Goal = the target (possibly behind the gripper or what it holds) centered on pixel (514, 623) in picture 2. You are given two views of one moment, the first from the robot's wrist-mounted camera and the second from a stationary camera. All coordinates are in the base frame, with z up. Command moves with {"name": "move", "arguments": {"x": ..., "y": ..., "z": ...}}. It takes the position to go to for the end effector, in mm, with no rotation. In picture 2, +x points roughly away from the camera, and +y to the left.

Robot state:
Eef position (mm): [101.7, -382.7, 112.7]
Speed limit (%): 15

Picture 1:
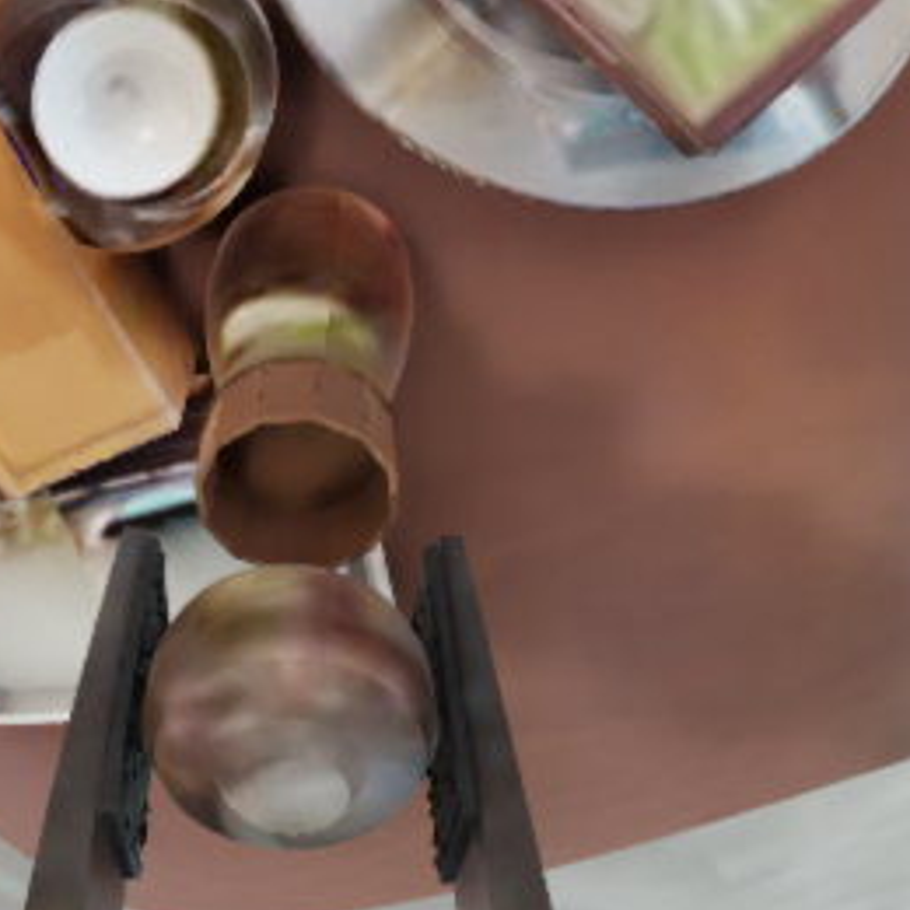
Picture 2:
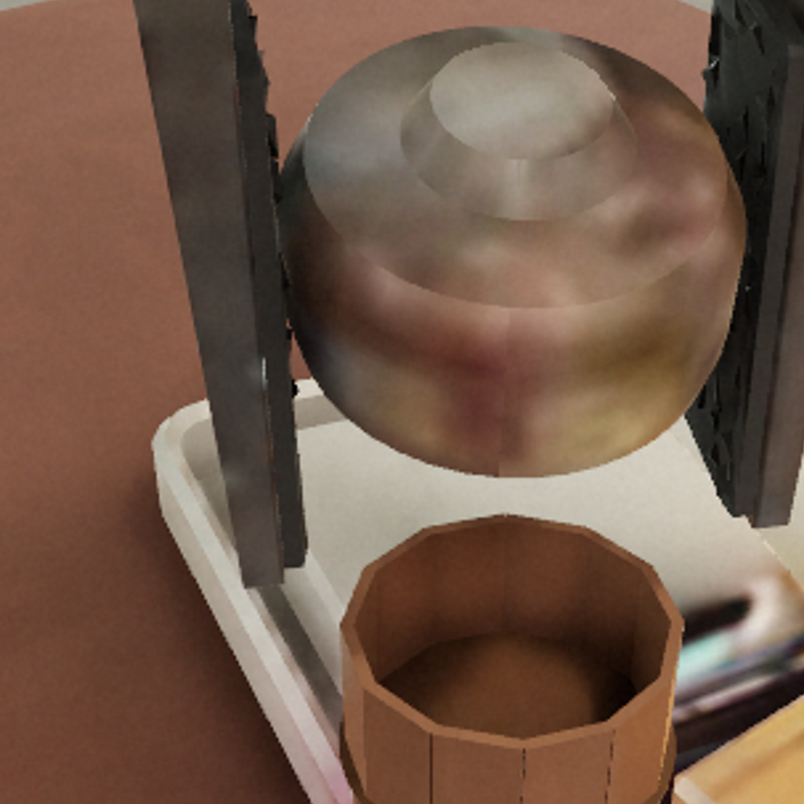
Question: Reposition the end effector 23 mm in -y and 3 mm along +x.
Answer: {"name": "move", "arguments": {"x": 104.7, "y": -405.7, "z": 112.7}}

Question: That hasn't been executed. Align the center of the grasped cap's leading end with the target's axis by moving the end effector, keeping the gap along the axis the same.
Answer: {"name": "move", "arguments": {"x": 94.1, "y": -384.5, "z": 112.7}}
